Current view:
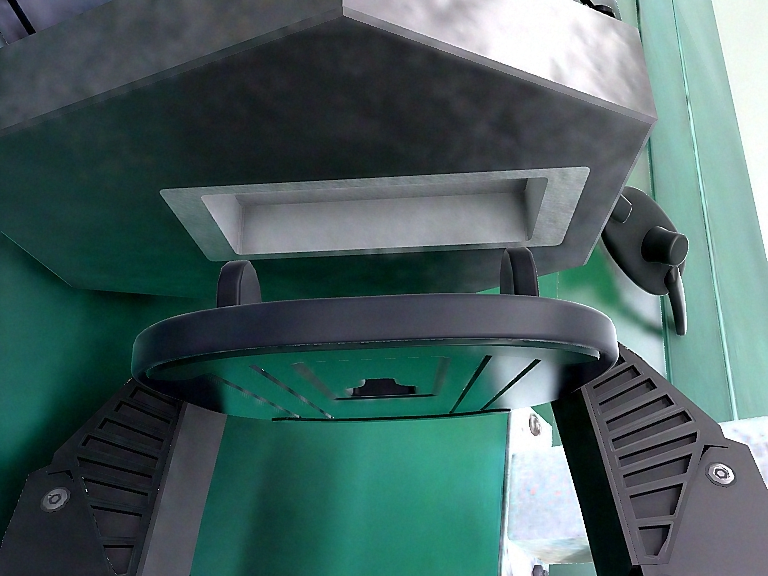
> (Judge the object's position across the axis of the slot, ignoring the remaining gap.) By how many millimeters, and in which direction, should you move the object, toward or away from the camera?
2.7 mm toward the camera
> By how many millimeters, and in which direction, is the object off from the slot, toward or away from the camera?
2.7 mm away from the camera
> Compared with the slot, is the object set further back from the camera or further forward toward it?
Further back
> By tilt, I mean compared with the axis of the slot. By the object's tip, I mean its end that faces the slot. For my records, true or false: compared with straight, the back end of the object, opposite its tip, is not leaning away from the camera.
False
